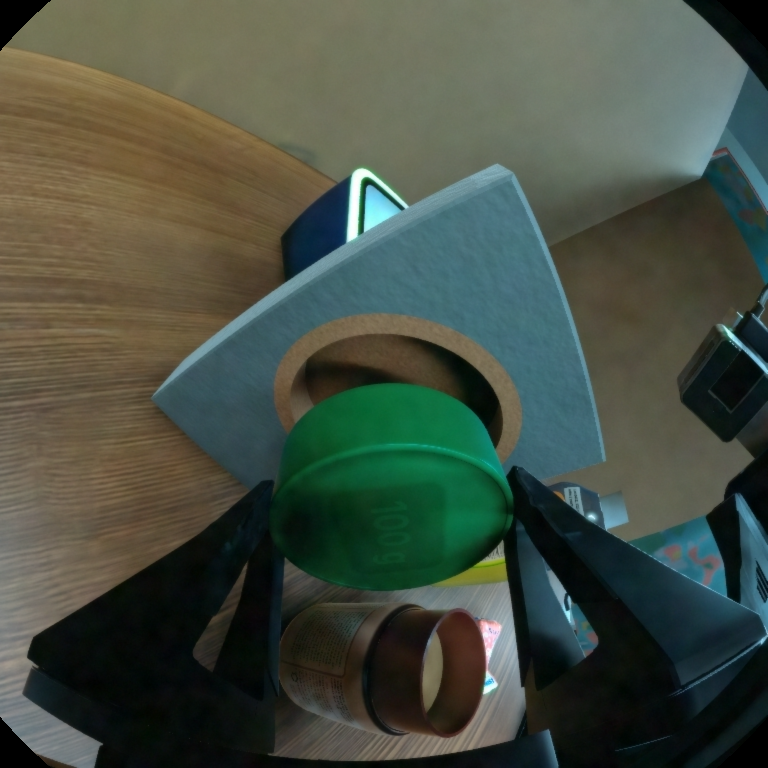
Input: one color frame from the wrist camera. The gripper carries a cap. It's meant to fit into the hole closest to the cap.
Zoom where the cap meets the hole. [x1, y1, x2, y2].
[180, 250, 530, 600]
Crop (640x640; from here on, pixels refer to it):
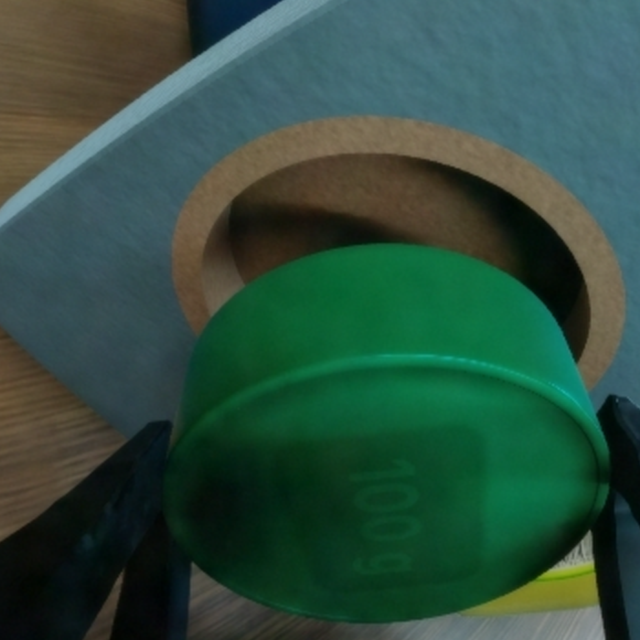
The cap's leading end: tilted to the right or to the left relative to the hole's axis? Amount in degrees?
Left, 12°
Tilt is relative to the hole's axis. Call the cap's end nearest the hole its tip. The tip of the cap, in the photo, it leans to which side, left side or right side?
left
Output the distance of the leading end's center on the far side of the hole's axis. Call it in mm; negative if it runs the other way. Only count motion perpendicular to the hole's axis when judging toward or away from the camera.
9.7
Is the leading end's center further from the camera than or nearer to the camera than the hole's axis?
Further
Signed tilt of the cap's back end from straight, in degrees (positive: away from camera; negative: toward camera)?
-12°
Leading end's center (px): (380, 412)
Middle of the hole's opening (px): (389, 323)
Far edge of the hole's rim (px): (367, 428)
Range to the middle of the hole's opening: 11.0 cm
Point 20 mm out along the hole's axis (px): (367, 418)
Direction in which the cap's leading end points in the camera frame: [-0.05, -0.50, 0.86]
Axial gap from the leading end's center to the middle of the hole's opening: 11.8 mm
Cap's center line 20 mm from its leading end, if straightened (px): (357, 515)
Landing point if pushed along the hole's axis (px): (391, 360)
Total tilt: 16°
